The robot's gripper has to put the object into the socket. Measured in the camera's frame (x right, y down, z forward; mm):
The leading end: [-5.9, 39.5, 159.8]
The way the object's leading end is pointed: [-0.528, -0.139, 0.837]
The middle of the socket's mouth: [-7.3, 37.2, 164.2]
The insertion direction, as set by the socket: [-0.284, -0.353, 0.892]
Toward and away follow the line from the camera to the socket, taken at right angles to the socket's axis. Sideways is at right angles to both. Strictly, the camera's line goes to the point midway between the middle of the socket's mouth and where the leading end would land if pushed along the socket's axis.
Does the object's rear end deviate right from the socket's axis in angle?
yes

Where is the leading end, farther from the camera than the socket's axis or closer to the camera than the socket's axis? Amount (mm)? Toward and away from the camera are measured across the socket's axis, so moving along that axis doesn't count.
farther, 0.5 mm

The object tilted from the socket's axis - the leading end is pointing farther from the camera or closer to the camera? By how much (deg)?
farther, 5 degrees
